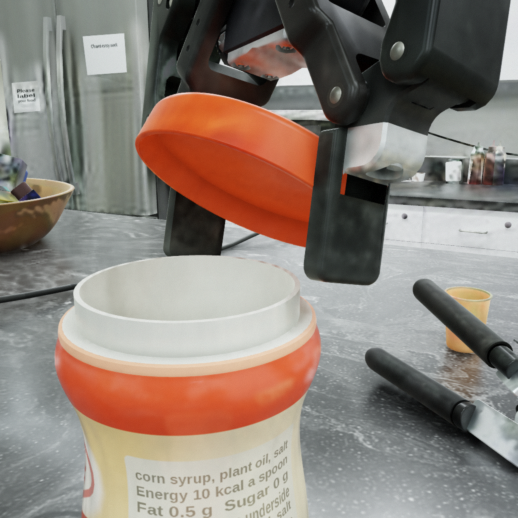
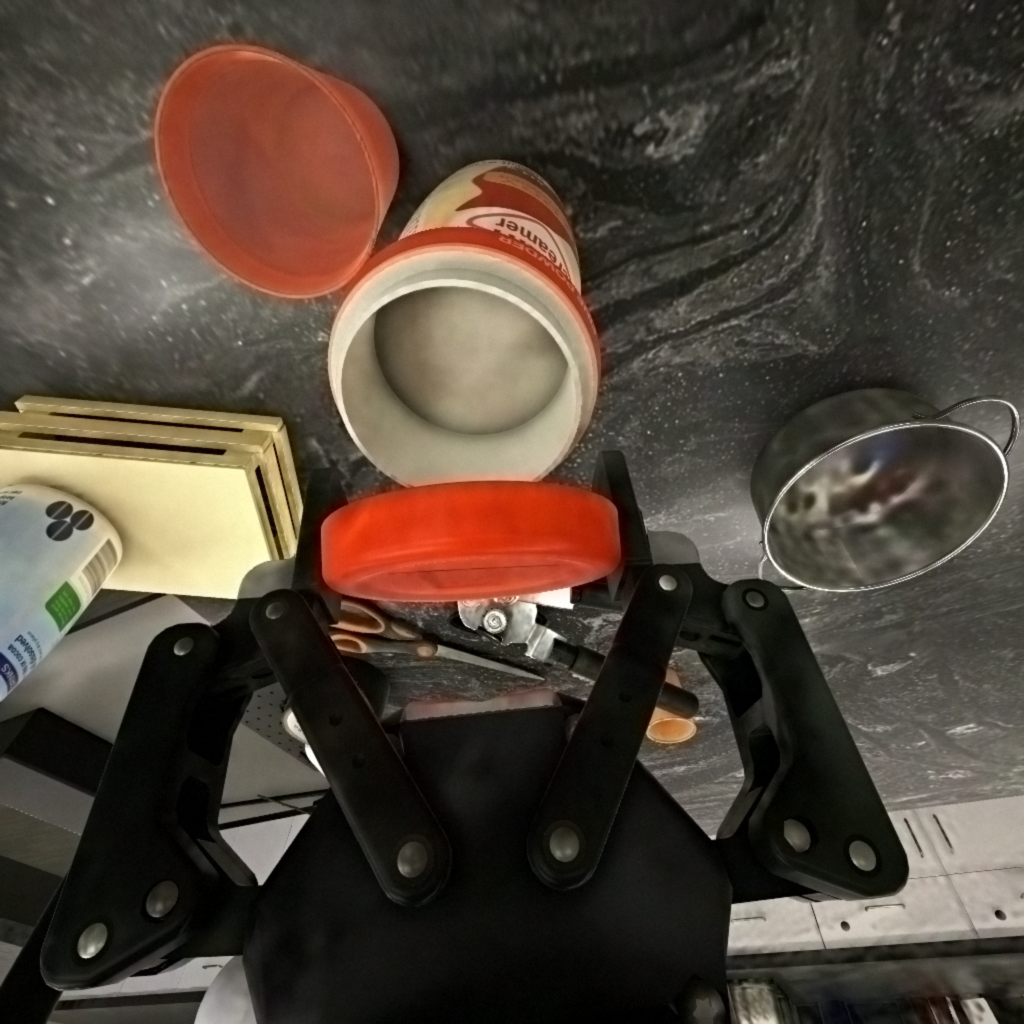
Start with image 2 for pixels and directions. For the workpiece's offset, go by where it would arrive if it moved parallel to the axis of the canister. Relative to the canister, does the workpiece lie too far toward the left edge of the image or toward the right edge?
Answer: It lies too far toward the right edge.

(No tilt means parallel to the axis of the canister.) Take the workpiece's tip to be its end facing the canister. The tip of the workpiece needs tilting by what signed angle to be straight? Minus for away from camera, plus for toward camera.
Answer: -33°

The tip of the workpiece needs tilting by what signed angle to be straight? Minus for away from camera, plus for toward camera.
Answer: -33°

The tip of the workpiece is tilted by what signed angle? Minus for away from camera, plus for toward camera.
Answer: +33°

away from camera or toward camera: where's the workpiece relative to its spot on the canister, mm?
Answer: away from camera, 22 mm

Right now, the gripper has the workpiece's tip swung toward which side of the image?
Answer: Left

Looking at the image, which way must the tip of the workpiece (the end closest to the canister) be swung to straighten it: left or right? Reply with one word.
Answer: right
